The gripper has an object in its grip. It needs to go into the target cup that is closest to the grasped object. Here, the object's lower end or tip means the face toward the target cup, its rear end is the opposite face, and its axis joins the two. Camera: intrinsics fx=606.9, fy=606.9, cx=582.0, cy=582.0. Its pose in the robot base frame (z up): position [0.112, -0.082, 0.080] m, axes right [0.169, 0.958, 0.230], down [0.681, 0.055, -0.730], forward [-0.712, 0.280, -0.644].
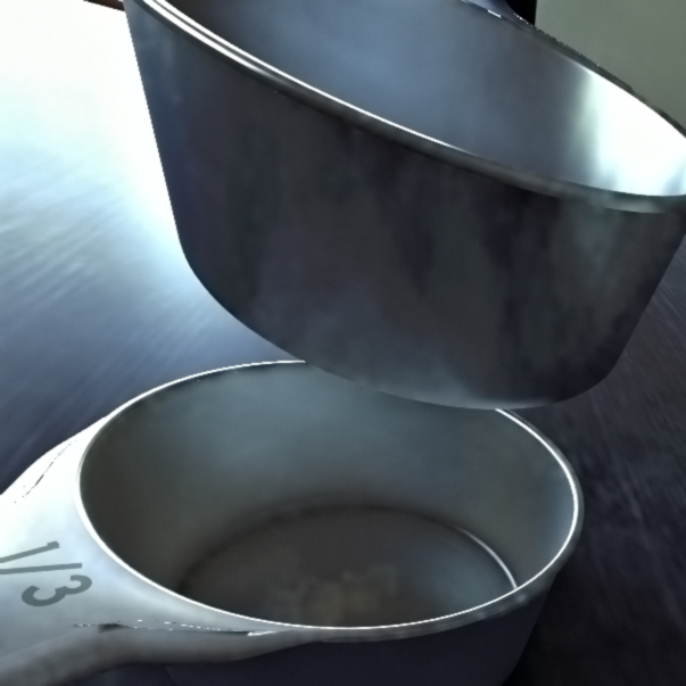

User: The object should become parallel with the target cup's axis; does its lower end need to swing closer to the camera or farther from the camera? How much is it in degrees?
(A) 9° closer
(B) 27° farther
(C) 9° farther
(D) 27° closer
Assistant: A

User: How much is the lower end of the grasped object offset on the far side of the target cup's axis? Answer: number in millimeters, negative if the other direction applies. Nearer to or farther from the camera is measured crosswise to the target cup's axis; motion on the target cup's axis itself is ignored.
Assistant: 9

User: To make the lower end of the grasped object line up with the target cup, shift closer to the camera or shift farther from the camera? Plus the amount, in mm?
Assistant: 9 mm closer

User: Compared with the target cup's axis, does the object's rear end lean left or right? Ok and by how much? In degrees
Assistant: 4° right

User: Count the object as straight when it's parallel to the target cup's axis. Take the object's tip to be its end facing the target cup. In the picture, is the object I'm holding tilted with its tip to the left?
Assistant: Yes

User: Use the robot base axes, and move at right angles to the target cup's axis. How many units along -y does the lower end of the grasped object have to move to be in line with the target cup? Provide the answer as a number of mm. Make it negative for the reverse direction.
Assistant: 8

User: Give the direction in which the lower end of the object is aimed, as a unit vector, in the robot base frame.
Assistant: [-0.14, -0.08, -0.99]

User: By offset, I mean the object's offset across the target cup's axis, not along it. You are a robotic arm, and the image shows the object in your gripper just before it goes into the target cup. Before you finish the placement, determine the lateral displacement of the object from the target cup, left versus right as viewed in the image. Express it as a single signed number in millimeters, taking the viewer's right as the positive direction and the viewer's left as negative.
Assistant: +8 mm

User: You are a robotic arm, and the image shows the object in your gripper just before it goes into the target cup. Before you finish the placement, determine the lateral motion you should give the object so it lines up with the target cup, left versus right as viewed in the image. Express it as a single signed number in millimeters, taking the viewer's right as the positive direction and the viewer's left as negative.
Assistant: -8 mm

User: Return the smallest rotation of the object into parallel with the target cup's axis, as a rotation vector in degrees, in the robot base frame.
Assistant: [5, -8, 0]

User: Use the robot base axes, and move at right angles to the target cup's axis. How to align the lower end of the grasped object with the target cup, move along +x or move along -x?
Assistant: +x

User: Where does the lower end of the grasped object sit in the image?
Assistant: (425, 285)

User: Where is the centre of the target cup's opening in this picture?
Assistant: (359, 463)

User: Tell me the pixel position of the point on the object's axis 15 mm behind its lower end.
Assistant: (444, 159)

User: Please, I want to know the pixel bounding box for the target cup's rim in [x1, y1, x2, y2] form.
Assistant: [81, 363, 573, 624]

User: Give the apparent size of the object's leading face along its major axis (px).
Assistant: 450

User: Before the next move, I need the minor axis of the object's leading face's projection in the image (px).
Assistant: 201

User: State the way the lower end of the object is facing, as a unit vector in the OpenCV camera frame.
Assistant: [-0.33, 0.62, 0.71]

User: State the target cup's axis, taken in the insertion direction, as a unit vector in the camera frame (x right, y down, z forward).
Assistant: [-0.23, 0.73, 0.64]

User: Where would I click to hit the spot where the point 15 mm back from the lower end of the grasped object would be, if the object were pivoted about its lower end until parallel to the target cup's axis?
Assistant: (433, 151)

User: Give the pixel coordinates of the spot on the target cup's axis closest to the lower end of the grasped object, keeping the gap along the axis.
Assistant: (358, 300)

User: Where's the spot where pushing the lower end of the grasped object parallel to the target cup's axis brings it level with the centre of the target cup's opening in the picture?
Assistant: (416, 435)
